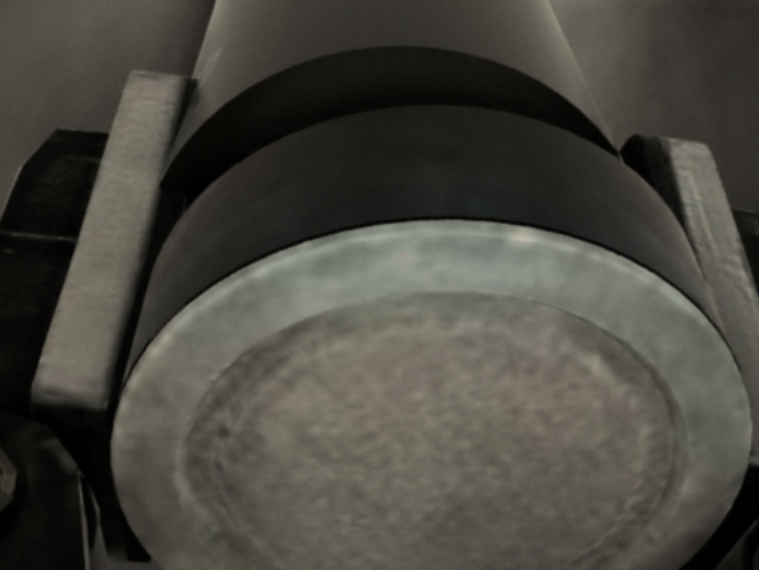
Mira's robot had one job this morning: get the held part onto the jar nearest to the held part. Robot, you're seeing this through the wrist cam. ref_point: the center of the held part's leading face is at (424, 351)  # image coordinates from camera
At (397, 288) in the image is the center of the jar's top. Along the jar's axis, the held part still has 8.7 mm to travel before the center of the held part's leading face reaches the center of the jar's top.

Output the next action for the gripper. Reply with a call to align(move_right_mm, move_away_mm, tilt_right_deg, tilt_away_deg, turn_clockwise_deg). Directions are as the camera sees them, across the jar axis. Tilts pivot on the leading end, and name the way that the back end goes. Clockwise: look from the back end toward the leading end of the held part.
align(-1.7, 0.1, 1, -4, 0)
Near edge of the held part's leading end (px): (407, 105)
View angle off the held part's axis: 42.8°
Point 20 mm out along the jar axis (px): (408, 464)
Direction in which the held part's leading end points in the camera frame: [-0.03, -0.65, 0.76]
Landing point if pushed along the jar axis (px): (418, 285)
